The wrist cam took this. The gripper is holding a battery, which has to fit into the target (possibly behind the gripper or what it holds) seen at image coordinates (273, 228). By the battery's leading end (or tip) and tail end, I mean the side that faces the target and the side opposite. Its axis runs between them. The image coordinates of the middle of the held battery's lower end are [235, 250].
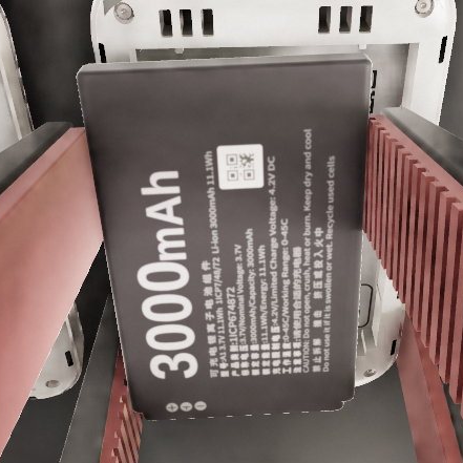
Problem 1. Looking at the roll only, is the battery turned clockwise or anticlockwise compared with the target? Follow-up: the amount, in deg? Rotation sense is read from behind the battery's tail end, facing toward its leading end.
0.6° anticlockwise
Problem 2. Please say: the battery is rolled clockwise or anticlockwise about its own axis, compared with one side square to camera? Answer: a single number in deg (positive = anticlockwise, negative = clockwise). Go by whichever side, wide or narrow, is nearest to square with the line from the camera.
1.0
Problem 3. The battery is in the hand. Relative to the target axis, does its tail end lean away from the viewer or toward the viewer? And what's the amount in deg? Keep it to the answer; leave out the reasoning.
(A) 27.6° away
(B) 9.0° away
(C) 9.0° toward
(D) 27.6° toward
C
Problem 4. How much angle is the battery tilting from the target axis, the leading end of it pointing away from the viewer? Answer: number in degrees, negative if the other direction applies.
9.0
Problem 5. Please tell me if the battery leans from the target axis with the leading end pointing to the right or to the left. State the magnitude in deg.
1.4° left
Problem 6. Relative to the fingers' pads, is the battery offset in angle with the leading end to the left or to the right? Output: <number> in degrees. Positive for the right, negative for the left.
-0.1
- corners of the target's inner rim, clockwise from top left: [126, 46], [421, 39], [376, 354], [170, 360]
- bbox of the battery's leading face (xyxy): [81, 50, 366, 402]
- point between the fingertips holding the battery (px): [230, 178]
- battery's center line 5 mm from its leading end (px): [235, 263]
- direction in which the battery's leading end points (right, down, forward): [-0.05, -0.50, 0.87]
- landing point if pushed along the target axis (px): [235, 229]
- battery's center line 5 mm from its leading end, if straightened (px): [235, 266]
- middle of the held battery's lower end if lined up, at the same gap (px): [275, 248]
